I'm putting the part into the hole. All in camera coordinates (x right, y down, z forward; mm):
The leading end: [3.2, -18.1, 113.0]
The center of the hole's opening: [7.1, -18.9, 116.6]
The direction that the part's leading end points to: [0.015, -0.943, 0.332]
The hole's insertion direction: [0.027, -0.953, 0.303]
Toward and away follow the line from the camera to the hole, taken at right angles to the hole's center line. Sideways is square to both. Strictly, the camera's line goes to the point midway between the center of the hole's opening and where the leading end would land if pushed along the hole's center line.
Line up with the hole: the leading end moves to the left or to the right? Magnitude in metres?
Right, 0.0038 m
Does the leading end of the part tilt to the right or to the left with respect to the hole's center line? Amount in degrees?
Left, 1°
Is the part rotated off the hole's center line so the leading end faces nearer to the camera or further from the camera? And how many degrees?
Further, 2°
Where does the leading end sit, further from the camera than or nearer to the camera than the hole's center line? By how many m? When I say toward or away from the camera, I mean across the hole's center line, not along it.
Nearer, 0.0033 m
